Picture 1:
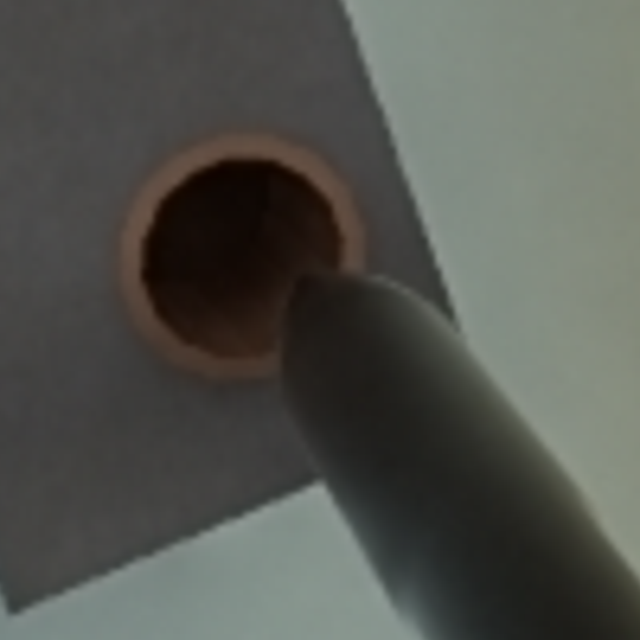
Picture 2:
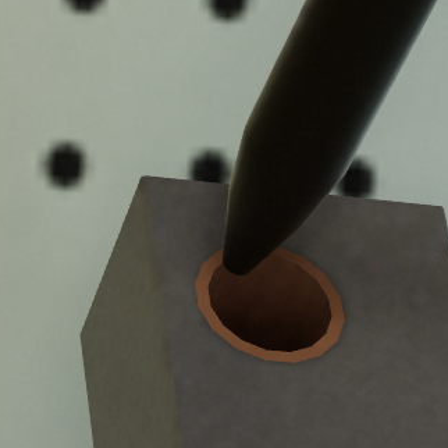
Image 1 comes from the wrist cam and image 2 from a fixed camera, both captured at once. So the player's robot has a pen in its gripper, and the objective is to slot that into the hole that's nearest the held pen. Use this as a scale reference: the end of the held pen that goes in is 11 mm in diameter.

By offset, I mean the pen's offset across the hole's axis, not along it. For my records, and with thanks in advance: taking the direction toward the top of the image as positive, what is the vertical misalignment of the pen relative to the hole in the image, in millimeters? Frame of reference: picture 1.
-2 mm
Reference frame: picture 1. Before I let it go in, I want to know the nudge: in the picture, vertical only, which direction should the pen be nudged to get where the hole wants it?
Up
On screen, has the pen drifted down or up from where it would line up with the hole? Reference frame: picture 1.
Down
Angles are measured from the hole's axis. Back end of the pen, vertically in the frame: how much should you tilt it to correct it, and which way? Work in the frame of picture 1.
3°, up
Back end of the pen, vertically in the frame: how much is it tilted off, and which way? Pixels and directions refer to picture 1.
3°, down
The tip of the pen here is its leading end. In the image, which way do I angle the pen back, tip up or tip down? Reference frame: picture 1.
Tip down
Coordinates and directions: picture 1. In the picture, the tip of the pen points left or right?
right
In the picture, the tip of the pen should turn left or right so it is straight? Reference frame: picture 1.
left
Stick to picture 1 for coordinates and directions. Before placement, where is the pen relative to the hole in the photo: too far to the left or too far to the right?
It's too far to the right.
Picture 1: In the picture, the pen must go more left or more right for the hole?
More left
